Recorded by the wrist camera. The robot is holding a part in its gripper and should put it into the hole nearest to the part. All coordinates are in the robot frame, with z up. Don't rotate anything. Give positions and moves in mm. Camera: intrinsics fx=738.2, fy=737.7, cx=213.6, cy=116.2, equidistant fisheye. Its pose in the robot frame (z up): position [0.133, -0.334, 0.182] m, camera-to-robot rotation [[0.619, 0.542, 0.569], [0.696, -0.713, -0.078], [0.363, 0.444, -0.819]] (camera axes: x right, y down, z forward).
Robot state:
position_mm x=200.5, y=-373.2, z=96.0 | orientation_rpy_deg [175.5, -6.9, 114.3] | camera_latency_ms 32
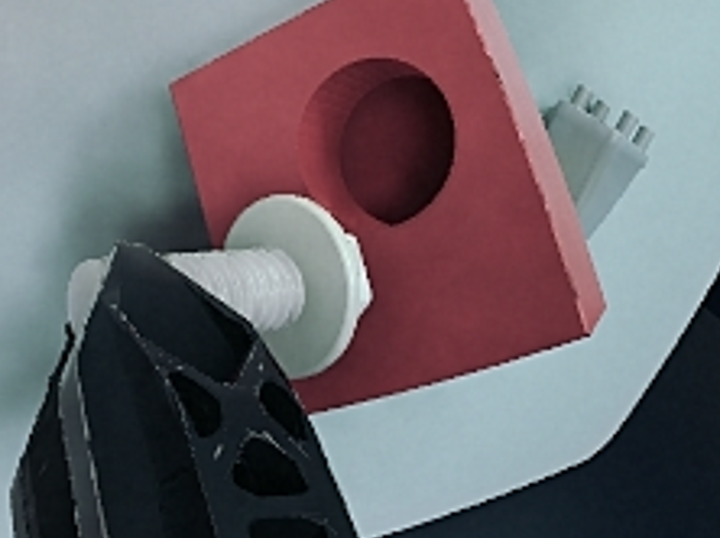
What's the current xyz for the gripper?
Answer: x=200.5, y=-373.2, z=96.0
